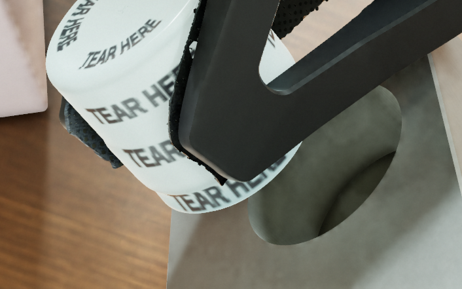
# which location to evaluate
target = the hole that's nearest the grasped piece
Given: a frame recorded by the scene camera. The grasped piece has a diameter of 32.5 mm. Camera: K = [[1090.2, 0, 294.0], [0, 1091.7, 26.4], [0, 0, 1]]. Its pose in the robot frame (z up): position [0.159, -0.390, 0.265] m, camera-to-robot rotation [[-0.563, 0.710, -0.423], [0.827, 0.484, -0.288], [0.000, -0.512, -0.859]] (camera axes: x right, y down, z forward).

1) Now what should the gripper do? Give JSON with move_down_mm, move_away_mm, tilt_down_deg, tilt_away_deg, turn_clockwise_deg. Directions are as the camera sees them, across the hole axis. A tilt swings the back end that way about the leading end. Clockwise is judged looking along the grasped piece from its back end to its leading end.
{"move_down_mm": -7.2, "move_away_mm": -1.9, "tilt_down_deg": 6, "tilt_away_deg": 5, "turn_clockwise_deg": 0}
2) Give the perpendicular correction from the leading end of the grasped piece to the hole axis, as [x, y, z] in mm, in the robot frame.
[-6.2, 2.6, 3.3]
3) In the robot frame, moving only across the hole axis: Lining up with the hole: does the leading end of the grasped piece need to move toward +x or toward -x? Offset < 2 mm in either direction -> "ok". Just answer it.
-x
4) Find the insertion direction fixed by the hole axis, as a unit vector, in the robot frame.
[-0.10, 0.68, -0.72]
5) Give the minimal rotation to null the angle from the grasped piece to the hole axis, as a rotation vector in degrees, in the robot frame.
[7, 3, 2]
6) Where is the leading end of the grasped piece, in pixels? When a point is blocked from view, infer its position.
(236, 140)
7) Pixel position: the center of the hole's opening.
(322, 160)
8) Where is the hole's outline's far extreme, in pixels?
(283, 128)
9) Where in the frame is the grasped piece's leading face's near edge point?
(277, 180)
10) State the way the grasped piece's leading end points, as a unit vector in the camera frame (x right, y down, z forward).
[0.52, 0.67, 0.53]
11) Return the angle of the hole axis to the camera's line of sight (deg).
56°
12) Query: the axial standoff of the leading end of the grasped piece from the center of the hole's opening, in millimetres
14.4 mm
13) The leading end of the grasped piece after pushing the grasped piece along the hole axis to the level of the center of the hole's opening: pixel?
(290, 187)
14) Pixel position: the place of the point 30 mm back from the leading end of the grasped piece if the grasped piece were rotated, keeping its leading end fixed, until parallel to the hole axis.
(112, 29)
